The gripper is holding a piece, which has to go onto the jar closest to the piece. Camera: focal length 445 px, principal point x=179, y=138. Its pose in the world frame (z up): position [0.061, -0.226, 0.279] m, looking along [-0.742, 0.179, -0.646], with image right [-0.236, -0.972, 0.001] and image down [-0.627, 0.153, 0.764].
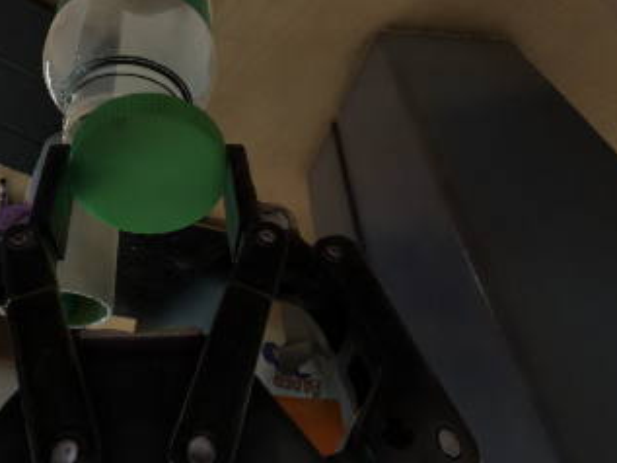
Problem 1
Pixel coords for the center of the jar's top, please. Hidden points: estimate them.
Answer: x=123, y=146
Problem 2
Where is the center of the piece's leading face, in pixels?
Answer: x=149, y=159
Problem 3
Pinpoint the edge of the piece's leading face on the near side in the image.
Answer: x=156, y=92
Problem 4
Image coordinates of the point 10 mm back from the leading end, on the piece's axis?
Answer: x=148, y=176
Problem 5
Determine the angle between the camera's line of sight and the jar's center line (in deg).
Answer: 51
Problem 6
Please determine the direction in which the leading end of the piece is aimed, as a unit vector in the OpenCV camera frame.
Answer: [-0.03, -0.58, 0.81]
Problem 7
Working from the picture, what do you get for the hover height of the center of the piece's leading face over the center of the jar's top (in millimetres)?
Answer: 8.7
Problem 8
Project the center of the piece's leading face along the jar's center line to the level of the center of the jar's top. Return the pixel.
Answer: x=150, y=142
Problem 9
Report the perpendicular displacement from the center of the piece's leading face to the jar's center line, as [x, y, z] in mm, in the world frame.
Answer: [0.0, 11.2, 0.0]
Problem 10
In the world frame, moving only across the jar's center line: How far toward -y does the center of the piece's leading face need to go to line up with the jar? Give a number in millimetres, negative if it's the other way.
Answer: -11.2
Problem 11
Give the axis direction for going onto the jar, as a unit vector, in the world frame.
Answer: [0.00, 0.00, -1.00]
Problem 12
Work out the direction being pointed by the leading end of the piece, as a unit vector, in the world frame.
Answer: [-0.23, 0.09, -0.97]
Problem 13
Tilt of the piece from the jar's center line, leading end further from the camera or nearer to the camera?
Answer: further
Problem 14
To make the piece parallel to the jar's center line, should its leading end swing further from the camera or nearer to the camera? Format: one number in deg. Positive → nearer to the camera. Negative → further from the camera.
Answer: 14
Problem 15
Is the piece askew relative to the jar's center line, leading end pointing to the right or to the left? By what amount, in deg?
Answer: 0 deg
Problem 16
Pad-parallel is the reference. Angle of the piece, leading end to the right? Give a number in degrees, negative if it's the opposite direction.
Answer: 0
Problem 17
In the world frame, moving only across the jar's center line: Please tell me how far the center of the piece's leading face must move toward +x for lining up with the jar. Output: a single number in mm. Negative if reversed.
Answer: 0.0
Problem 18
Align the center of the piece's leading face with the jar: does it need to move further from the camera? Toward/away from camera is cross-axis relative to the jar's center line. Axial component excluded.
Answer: yes
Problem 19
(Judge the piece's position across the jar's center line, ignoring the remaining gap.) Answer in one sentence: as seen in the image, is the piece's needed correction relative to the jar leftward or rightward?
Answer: Its needed correction is leftward.
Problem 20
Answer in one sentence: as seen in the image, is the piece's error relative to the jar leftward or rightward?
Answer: Its error is rightward.
